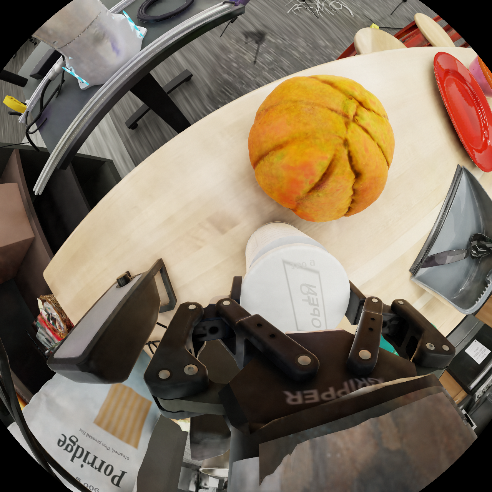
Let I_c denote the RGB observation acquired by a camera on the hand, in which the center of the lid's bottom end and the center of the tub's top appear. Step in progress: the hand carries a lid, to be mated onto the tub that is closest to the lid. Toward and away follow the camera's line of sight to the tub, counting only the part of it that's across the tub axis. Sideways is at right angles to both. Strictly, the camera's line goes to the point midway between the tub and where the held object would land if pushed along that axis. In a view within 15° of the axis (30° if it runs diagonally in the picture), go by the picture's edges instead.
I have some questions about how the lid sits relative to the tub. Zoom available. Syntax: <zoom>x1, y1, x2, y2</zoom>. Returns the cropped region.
<zoom>170, 190, 350, 370</zoom>
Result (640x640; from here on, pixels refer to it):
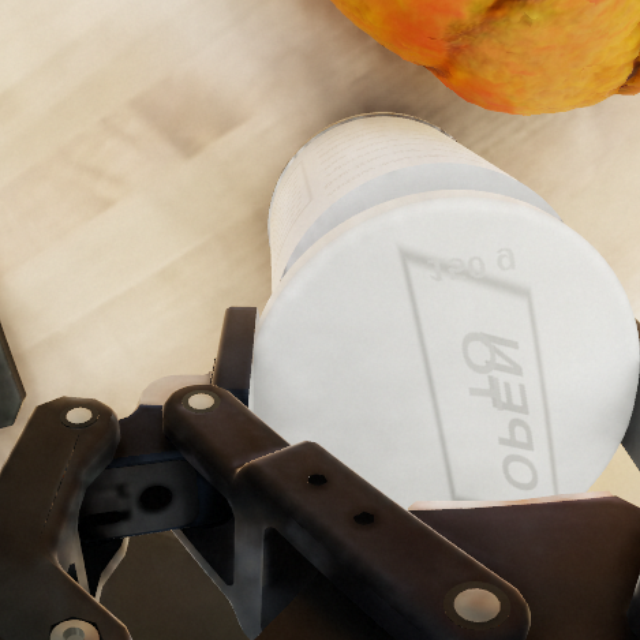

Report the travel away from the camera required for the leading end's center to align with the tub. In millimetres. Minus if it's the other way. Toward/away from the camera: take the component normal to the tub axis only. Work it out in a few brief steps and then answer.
Leading end at (445, 383), tub at (436, 323)
Gap along the axis ≈ 20.5 mm
Pushed straight on, it lands at (425, 342)
Its miss has a component of 11.6 px further from the camera
Scale that way ≈ 3.93 px/mm
Offset = 11.6 / 3.93 = 3.0 mm
Final answer: -3.0

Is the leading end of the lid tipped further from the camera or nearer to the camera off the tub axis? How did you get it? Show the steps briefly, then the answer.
If it were straight, the lid would be seen about 30° from end-on
It's seen about 27° from end-on
Its tail end leans 30 - 27 = 3° nearer to the camera, so its leading end points further from the camera
Final answer: further
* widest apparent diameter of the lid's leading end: 387 px
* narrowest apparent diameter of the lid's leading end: 342 px
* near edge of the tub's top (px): (363, 181)
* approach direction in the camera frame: [0.00, -0.22, 0.97]
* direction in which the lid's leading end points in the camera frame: [0.03, -0.17, 0.98]
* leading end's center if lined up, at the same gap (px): (458, 362)
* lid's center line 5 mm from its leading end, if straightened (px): (450, 395)
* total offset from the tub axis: 5.1 mm
